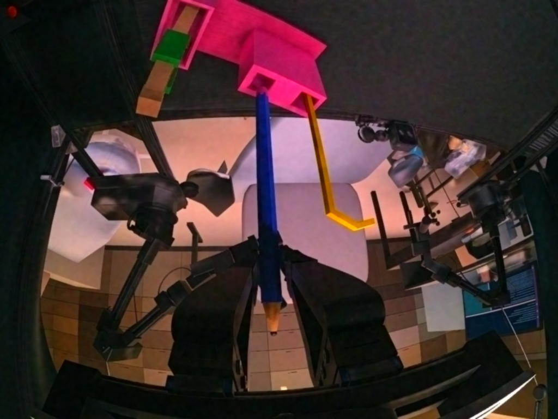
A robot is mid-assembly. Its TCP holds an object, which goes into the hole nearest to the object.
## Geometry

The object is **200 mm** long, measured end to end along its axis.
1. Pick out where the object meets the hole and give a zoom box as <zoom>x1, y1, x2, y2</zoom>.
<zoom>210, 40, 310, 140</zoom>
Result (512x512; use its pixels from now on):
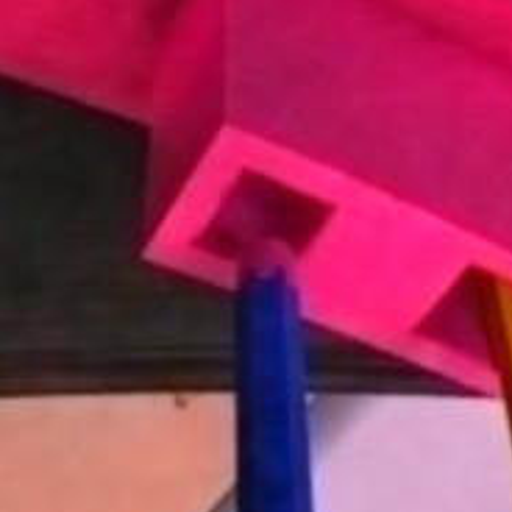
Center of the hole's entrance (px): (262, 225)
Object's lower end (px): (265, 258)
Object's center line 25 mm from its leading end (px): (268, 339)
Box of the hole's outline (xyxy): [190, 167, 336, 279]
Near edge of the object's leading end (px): (264, 234)
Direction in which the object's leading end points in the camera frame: [-0.07, -0.88, 0.48]
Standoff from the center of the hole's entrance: 8 mm
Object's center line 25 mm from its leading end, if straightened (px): (269, 346)
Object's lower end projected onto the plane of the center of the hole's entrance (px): (264, 233)

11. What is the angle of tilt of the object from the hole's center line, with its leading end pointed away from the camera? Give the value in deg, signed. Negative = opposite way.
4

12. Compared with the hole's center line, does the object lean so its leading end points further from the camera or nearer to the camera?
Further

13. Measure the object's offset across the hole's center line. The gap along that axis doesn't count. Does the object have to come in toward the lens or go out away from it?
in

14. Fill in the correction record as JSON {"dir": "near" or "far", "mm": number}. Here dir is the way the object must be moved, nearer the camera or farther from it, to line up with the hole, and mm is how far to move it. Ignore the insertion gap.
{"dir": "near", "mm": 2}

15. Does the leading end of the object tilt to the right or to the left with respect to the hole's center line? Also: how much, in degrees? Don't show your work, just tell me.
0°
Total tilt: 4°
